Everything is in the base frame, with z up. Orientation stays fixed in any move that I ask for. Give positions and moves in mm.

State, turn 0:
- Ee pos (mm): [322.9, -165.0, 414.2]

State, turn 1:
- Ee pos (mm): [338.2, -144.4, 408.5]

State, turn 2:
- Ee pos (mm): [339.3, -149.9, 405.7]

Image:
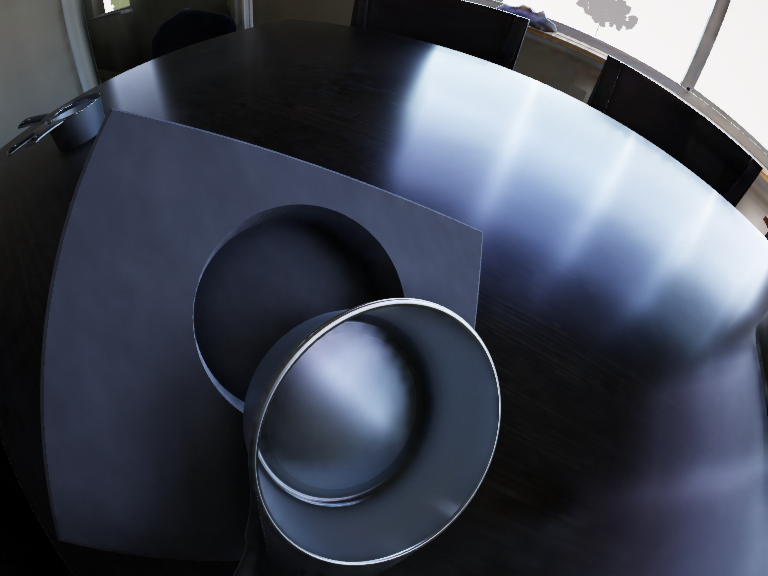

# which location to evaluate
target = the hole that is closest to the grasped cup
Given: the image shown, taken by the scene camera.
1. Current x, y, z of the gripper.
[339.3, -149.9, 405.7]
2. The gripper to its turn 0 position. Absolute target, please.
[322.9, -165.0, 414.2]
